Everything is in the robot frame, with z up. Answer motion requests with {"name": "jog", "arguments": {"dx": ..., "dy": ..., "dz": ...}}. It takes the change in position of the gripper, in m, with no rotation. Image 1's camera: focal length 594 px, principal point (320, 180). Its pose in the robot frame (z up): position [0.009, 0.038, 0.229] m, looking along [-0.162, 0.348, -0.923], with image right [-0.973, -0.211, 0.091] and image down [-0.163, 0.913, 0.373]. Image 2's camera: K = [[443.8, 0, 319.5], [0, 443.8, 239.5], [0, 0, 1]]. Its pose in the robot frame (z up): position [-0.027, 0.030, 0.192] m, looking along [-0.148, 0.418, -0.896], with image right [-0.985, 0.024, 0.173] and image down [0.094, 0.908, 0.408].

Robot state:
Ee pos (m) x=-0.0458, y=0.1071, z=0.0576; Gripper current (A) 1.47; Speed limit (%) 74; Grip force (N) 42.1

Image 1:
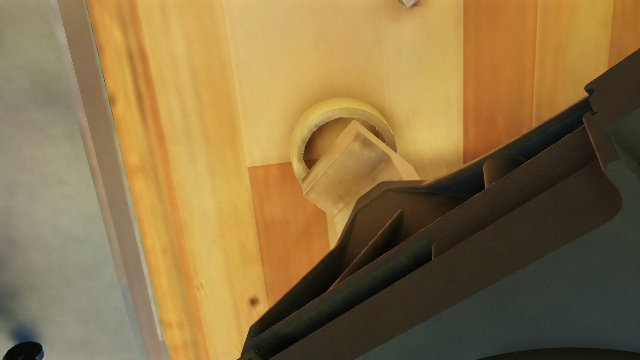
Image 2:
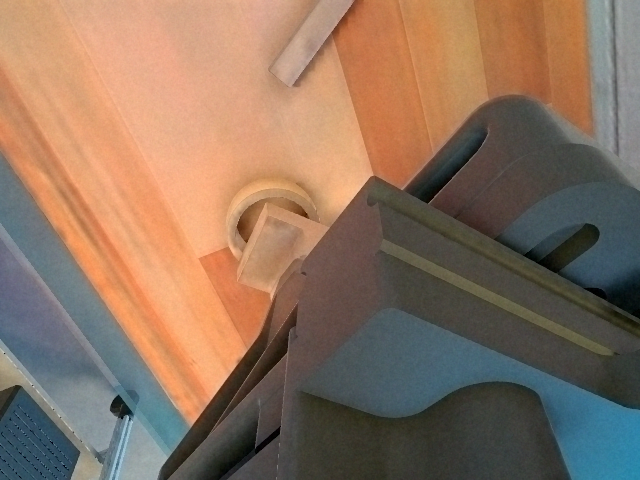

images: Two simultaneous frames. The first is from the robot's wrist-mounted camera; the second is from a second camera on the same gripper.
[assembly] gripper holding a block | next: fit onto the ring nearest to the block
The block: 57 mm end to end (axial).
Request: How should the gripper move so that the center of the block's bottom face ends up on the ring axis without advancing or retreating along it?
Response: {"name": "jog", "arguments": {"dx": 0.0029, "dy": -0.0008, "dz": 0.0000}}
